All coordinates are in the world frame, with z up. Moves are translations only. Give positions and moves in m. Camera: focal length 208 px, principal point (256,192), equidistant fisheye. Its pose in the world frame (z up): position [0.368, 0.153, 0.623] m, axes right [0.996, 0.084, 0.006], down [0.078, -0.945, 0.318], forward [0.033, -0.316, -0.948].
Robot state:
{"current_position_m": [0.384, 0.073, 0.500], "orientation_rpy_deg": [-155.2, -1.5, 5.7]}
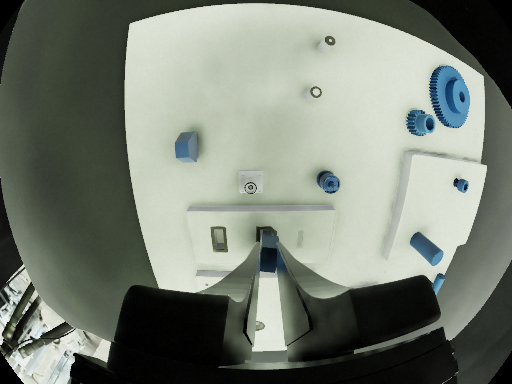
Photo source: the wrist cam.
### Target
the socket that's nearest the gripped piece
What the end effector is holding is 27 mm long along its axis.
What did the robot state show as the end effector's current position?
[0.384, 0.073, 0.500]
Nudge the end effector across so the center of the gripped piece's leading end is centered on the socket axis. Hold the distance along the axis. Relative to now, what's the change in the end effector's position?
[0.000, 0.000, 0.000]
